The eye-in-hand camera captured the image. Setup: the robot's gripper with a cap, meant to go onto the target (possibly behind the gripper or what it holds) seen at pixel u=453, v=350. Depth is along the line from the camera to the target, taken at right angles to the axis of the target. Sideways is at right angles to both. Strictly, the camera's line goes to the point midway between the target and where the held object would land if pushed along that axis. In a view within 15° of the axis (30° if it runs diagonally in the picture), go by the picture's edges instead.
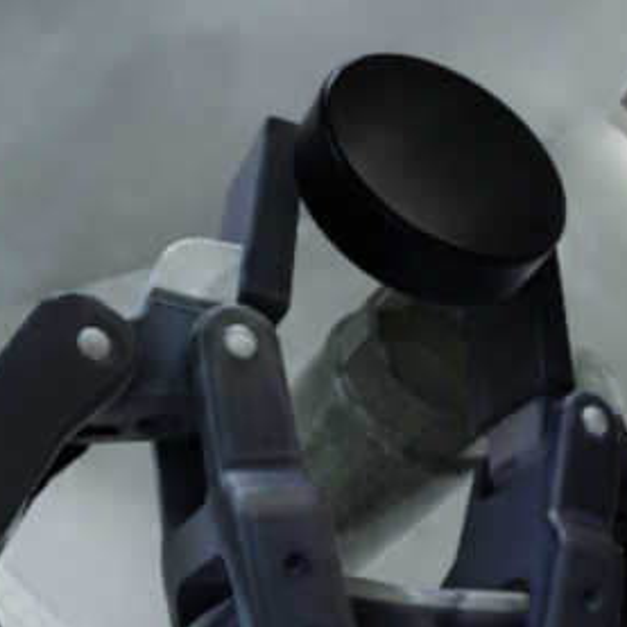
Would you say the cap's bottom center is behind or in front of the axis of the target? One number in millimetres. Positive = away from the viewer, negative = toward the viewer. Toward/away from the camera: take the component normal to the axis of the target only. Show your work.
Bottom at [416, 195], target at [453, 350]
Gap along the axis ≈ 30.7 mm
Pushed straight on, it lands at [327, 312]
Its miss has a component of 50.4 px toward the viewer
Scale that way ≈ 3.08 px/mm
Offset = 50.4 / 3.08 = 16.4 mm
Final answer: -16.4
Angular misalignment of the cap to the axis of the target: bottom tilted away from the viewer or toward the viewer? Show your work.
If it were straight, the cap would be seen about 62° from end-on
It's seen about 52° from end-on
Its top leans 62 - 52 = 10° toward the viewer, so its bottom points away from the viewer
Final answer: Away
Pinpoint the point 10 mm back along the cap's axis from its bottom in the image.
[446, 155]
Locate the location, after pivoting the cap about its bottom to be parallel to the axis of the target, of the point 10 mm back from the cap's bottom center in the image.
[449, 151]
